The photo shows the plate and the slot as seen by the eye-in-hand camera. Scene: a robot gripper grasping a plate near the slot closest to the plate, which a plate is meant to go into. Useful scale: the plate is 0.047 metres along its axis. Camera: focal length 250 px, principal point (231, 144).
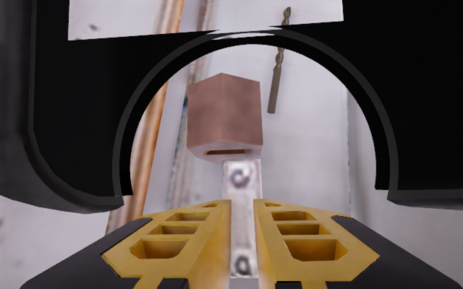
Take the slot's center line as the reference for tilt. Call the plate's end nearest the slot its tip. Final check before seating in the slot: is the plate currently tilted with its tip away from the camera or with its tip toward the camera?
It is tilted with its tip 6° toward the camera.
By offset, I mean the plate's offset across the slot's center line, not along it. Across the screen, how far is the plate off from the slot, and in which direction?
5.6 mm to the right
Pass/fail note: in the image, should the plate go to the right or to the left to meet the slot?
To the left
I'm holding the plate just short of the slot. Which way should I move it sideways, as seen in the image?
Left.
